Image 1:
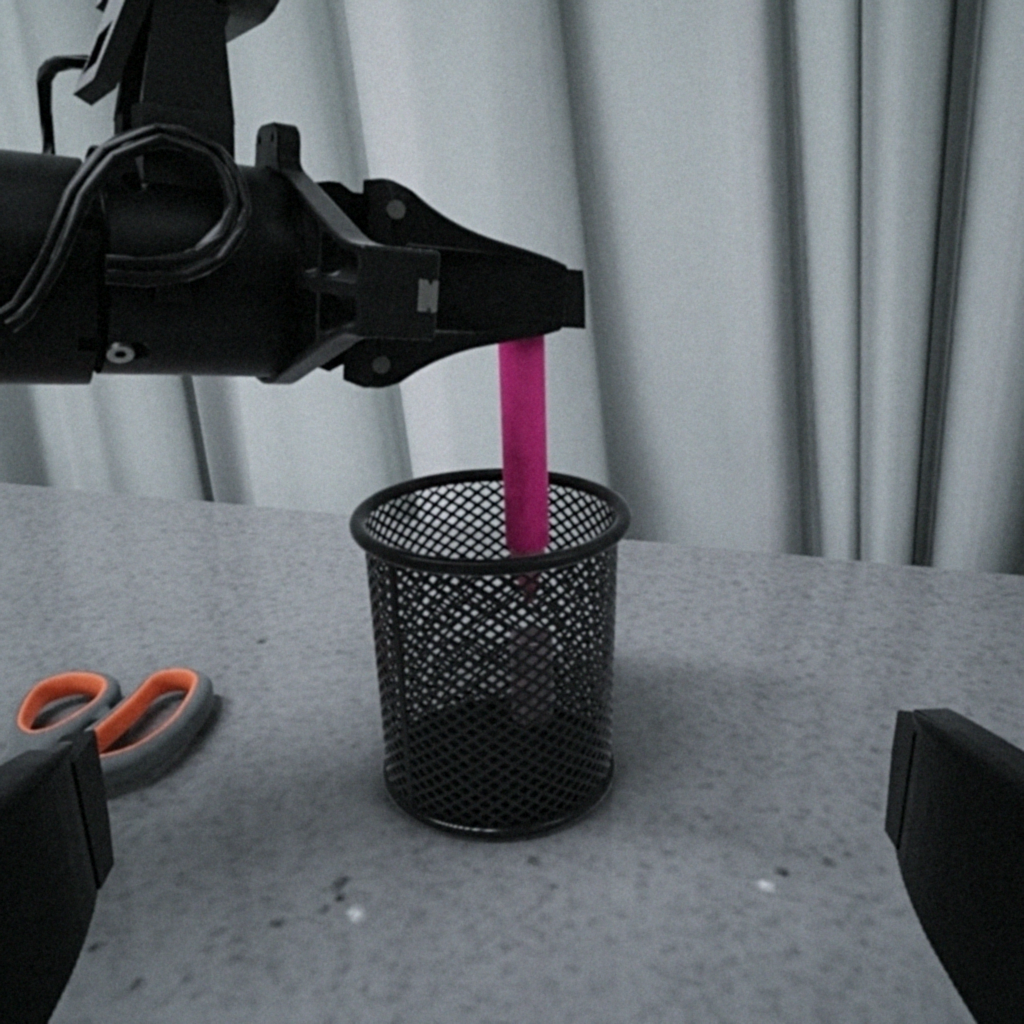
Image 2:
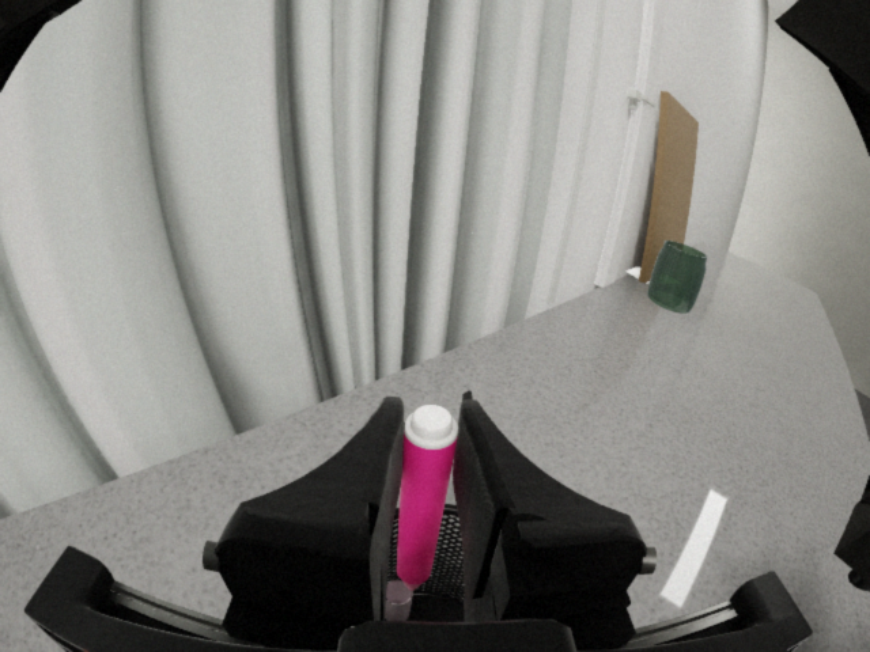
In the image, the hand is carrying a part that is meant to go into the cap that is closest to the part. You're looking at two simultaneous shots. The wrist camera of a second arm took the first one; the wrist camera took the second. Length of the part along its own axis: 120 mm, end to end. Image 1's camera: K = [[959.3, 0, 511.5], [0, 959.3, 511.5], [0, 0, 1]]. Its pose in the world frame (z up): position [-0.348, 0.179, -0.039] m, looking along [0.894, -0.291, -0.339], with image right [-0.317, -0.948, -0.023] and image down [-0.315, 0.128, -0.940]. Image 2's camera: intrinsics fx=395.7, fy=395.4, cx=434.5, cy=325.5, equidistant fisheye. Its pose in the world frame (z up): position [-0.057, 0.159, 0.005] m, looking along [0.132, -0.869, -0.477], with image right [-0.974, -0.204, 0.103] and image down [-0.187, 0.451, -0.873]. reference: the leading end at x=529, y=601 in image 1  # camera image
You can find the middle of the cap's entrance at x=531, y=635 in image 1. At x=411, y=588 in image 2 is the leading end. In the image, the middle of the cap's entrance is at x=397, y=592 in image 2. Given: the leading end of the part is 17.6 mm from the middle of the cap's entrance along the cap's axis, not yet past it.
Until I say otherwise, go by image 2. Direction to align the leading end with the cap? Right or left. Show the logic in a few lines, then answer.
Leading end at x=411, y=588, cap at x=397, y=592
Gap along the axis ≈ 17.6 mm
Pushed straight in, it lands at x=409, y=600
Its miss has a component of 12.7 px right
Scale that way ≈ 1.89 px/mm
Offset = 12.7 / 1.89 = 6.7 mm
So: left
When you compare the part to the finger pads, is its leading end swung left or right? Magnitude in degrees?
left, 1°
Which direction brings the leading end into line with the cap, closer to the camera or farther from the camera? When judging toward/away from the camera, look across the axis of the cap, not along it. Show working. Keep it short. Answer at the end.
Image 2: leading end at x=411, y=588, cap at x=397, y=592
Image 1: leading end at x=529, y=601, cap at x=531, y=635
Let g be the gap along the axis, d the offset away from image 2's camera, and s the offset to the right in image 2
s ≈ 6.7 mm
In image 2 it looks 2.7 mm out along the axis: 0.38 g + 0.92 d - 0.04 s = 2.7
In image 1 it looks 12.1 mm out along the axis: 0.89 g + 0.21 d - 0.4 s = 12.1
Solving: g = 17.6 mm, d = -4.0 mm
So: farther
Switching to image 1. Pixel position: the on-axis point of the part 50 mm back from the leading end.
x=525, y=470
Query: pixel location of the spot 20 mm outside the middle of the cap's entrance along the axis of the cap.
x=530, y=586
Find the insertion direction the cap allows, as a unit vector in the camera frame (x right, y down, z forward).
[0.02, 0.94, 0.34]
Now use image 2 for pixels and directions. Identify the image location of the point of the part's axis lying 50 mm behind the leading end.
x=417, y=541
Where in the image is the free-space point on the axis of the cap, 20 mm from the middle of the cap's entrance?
x=399, y=577
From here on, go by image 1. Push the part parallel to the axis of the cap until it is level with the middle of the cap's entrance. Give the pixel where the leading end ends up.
x=529, y=645
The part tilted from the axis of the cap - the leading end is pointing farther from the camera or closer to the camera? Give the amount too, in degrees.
0°
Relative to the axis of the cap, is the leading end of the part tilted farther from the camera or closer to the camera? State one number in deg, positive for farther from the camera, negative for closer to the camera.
0
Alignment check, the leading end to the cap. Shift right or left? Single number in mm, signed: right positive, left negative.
0.5
